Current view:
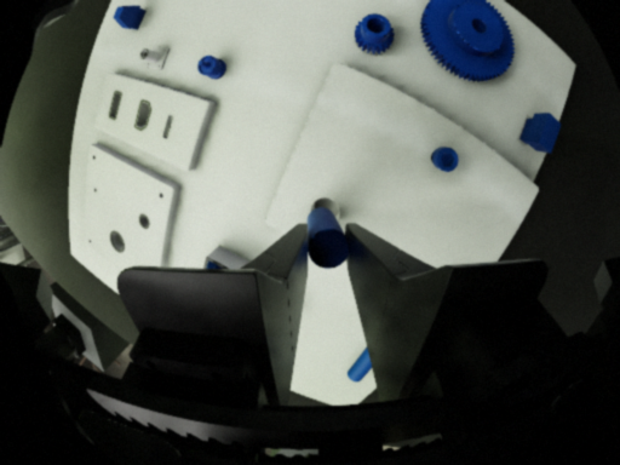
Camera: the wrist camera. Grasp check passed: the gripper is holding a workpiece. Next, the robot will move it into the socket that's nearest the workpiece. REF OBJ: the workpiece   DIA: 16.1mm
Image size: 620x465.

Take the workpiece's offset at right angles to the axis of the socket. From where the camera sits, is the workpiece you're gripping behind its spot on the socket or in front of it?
Behind
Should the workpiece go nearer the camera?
Yes
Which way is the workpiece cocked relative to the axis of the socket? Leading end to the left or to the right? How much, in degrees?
Left, 7.9°
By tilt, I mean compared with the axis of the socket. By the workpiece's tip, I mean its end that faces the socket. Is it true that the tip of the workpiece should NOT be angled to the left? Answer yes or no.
yes
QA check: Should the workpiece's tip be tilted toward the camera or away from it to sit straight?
The tip should be tilted 8.7° toward the camera.
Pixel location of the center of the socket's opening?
(325, 212)
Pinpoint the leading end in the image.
(321, 221)
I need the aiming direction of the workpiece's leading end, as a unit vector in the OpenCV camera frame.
[-0.02, -0.26, 0.97]
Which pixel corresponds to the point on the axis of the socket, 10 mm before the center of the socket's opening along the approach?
(323, 217)
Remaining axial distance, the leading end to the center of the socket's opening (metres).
0.007 m
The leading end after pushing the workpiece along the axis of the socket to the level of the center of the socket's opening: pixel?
(322, 217)
